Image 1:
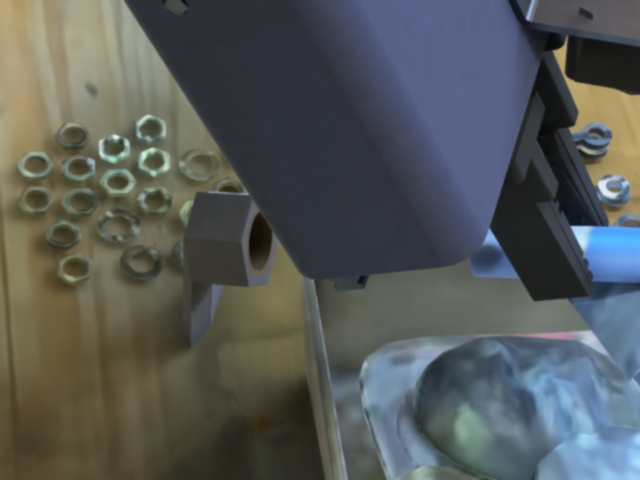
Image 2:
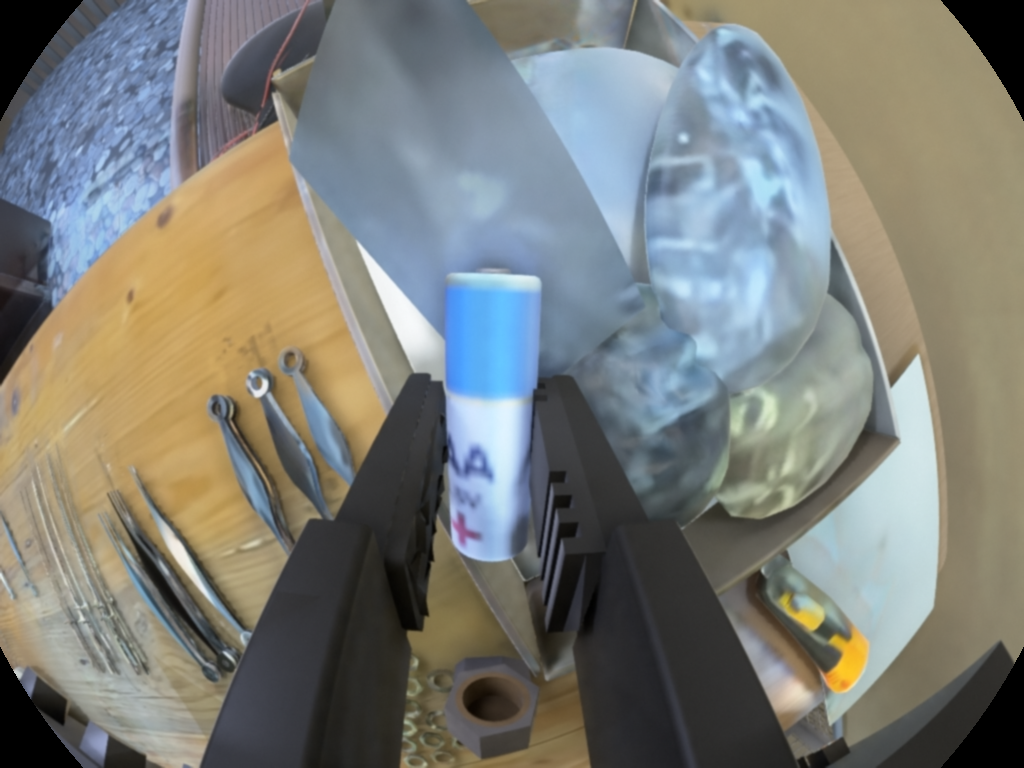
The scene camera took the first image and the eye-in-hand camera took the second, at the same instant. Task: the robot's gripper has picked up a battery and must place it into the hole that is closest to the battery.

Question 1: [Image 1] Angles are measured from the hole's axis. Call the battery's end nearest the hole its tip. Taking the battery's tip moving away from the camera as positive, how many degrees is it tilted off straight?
3°
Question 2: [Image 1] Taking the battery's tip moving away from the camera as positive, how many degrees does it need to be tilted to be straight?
-3°
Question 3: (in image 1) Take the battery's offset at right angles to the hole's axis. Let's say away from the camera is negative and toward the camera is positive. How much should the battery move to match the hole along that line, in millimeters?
-1.4 mm
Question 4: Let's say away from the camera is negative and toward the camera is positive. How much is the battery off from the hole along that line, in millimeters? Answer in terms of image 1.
+1.4 mm
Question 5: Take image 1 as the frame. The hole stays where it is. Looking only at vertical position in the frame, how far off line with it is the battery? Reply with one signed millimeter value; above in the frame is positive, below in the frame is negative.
+1.8 mm
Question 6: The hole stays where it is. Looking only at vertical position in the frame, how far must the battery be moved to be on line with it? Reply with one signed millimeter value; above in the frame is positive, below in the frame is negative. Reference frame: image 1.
-1.8 mm
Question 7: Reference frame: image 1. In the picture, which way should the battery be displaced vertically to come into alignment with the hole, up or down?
Down
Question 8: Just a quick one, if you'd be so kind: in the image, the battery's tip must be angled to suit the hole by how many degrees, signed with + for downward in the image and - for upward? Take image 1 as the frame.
-2°
